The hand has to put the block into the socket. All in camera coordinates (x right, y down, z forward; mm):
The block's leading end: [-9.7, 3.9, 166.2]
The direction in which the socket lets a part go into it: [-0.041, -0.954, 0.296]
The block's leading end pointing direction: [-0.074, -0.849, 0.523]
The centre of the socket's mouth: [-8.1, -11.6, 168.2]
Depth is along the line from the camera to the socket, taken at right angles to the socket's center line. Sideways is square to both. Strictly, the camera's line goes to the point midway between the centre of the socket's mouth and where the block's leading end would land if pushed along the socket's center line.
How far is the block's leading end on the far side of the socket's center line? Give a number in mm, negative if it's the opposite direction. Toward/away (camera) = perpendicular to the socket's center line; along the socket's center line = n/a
+2.8
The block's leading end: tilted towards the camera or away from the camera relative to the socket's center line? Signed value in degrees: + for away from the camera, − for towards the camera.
+14
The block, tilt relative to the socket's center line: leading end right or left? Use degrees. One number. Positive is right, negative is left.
-1
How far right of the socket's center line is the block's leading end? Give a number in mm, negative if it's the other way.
-2.1
